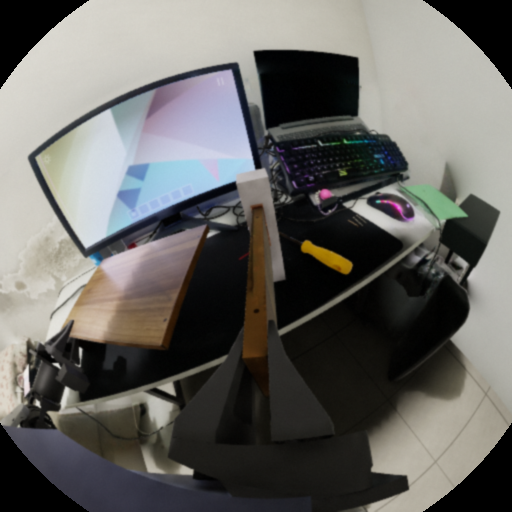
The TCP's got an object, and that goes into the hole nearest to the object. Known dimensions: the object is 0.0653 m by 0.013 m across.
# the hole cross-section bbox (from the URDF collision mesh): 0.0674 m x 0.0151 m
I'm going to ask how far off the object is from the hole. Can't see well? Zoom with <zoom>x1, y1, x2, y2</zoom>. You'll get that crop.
<zoom>150, 150, 450, 450</zoom>
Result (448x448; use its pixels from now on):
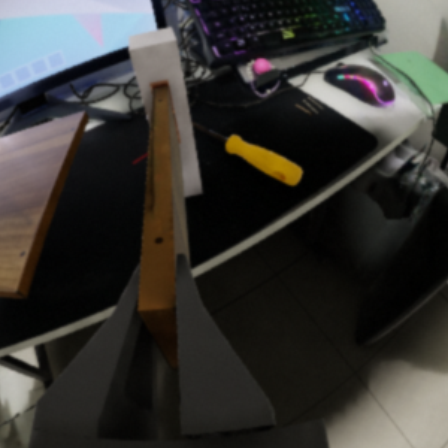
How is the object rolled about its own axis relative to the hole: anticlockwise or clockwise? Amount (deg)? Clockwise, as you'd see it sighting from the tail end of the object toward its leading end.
0°
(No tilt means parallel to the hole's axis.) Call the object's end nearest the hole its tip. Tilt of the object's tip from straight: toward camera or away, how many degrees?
Away, 9°
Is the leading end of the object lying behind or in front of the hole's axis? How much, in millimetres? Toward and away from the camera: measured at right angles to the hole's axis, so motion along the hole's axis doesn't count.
behind, 0.1 mm
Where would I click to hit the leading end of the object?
(167, 119)
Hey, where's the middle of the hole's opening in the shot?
(166, 115)
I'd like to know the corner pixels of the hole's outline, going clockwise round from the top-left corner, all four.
(150, 86), (167, 82), (179, 141), (165, 144)
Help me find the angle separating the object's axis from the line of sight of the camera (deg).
26°
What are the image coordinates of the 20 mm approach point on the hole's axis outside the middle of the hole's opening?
(168, 127)
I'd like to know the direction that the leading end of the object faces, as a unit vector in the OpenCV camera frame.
[0.01, -0.54, 0.84]
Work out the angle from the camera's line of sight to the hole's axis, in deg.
34°
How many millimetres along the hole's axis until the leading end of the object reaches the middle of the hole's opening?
Hard to tell at this size: roughly 0 to 29 mm. A closer look would settle it.
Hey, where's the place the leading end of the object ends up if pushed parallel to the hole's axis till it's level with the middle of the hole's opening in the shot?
(166, 115)
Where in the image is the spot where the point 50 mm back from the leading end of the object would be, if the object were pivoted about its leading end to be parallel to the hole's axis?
(173, 155)
